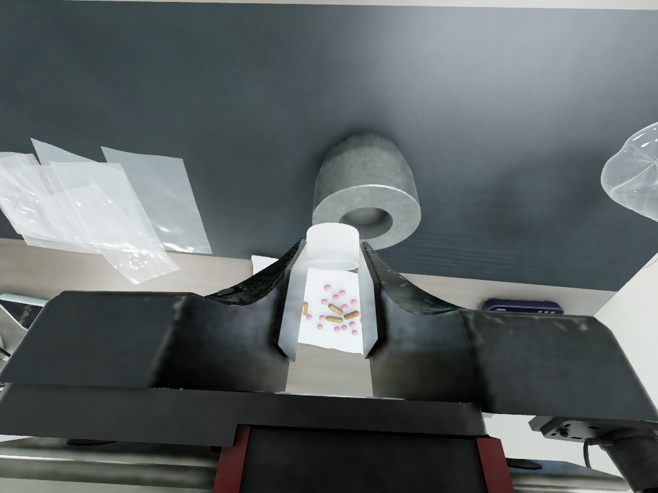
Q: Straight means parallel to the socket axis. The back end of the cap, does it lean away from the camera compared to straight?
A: Yes
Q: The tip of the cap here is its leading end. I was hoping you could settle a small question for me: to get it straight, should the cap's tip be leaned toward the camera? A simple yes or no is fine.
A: No
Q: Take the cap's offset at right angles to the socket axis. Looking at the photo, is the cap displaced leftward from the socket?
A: Yes
